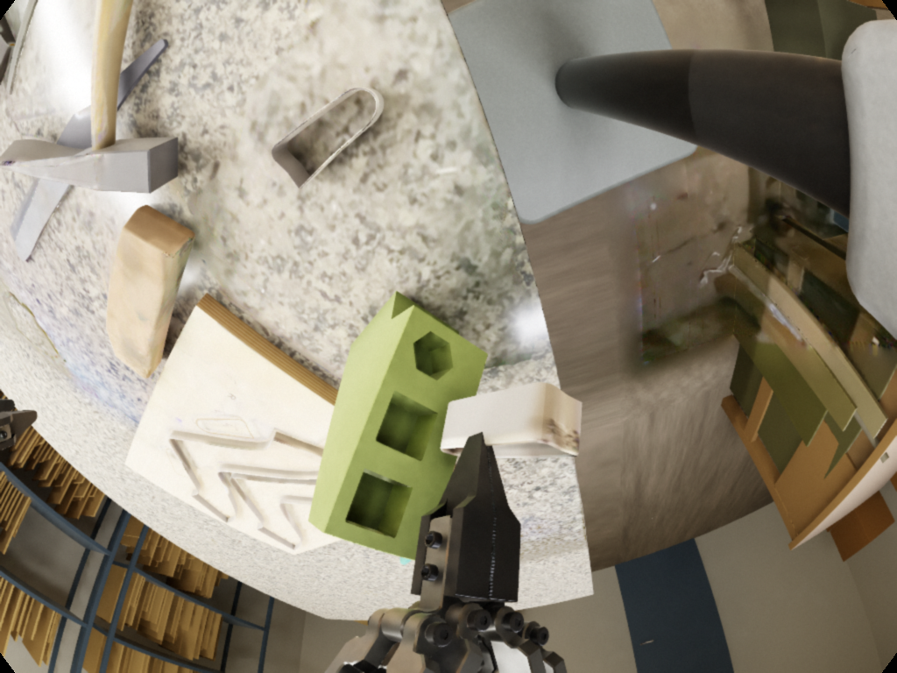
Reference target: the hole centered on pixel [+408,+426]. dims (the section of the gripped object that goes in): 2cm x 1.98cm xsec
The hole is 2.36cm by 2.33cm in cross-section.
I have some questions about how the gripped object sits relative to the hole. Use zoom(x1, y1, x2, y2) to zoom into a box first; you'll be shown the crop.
zoom(330, 240, 650, 560)
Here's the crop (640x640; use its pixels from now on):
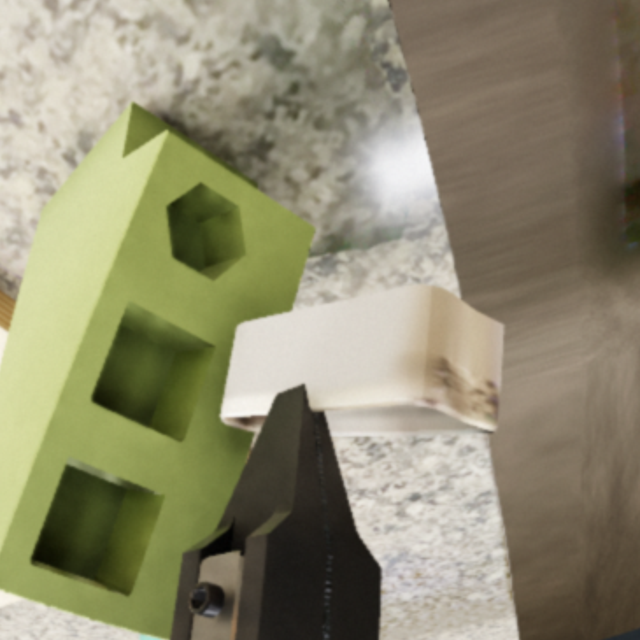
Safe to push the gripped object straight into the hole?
Not yet. Swing the gripped object's back end 7° nearer to the camera, pivoting on its leading end. Twist it 7° clockwise, as seen from its back end. Shift the gripped object 3.8 mm toward the top of the picture and 15.4 mm nearer to the camera. Then guide it straight in.
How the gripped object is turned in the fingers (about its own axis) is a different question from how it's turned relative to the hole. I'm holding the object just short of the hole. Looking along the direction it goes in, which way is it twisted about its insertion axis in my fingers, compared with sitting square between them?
Counterclockwise
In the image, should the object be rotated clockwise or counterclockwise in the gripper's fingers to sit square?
clockwise
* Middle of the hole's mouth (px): [155, 372]
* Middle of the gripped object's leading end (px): [241, 382]
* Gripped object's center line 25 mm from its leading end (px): [328, 375]
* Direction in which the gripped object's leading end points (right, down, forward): [-0.66, 0.23, 0.72]
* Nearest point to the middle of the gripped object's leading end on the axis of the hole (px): [177, 370]
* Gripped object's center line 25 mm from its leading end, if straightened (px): [317, 375]
